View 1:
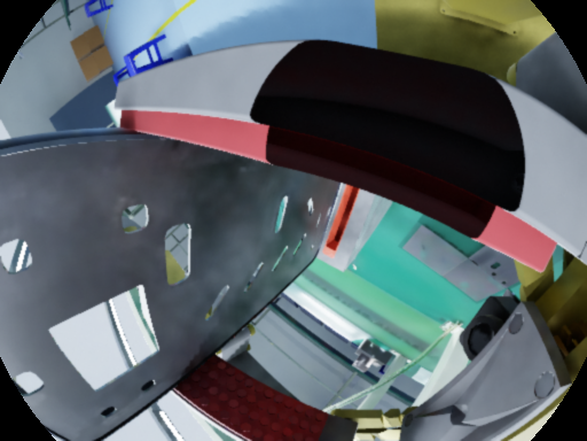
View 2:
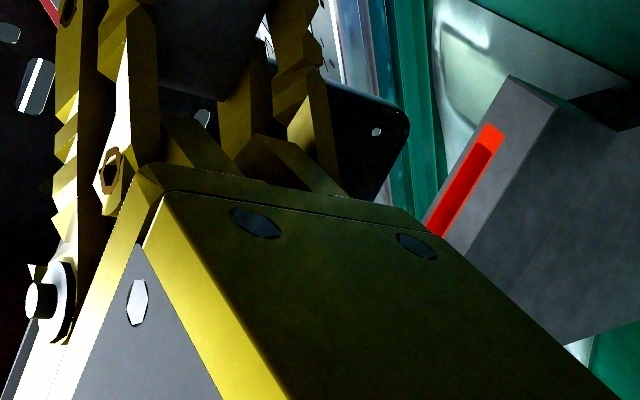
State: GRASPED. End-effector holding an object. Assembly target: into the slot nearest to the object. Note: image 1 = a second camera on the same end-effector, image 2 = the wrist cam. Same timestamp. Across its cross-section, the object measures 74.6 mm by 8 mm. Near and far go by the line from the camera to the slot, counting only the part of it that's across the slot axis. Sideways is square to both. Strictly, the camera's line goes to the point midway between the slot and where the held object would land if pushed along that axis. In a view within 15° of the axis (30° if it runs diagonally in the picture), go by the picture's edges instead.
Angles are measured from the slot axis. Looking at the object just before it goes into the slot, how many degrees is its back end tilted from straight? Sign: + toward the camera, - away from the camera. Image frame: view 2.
+4°

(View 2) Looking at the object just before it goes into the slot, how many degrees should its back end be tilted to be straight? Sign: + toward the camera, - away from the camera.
-4°

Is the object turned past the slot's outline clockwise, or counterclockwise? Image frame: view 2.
counterclockwise

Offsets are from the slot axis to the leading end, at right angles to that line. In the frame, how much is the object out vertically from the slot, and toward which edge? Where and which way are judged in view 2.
3.9 mm, toward the top edge

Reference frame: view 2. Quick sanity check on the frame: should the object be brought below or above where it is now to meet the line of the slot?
Below

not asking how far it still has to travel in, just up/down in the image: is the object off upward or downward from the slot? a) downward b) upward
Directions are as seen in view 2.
b

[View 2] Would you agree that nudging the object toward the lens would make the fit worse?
No

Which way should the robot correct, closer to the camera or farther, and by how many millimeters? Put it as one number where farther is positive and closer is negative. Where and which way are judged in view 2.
-2.8 mm

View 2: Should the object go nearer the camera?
Yes
